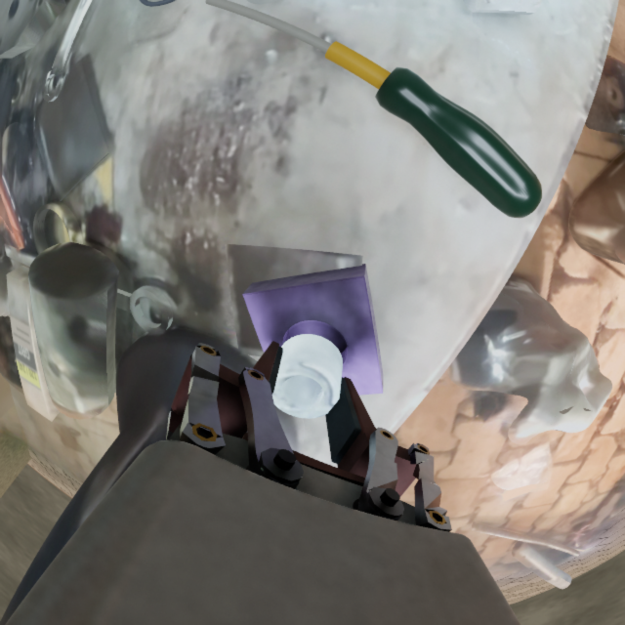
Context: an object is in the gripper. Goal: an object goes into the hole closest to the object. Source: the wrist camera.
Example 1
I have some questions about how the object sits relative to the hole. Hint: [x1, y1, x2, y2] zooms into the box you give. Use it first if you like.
[260, 290, 400, 430]
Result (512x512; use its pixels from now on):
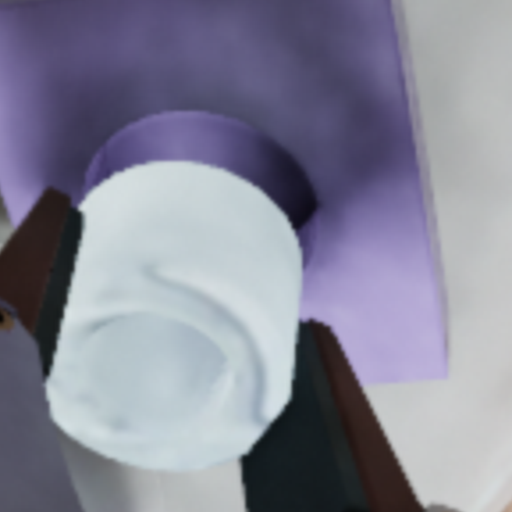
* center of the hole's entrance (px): (199, 215)
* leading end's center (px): (183, 263)
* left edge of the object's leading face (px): (69, 230)
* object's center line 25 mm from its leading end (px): (158, 365)
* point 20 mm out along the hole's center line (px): (177, 290)
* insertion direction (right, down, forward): [0.18, -0.48, 0.86]
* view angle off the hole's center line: 37°
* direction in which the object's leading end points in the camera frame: [0.14, -0.45, 0.88]

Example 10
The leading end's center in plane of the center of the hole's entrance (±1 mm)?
no
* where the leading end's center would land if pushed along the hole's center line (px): (197, 218)
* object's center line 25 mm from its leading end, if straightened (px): (150, 370)
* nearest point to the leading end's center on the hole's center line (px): (185, 261)
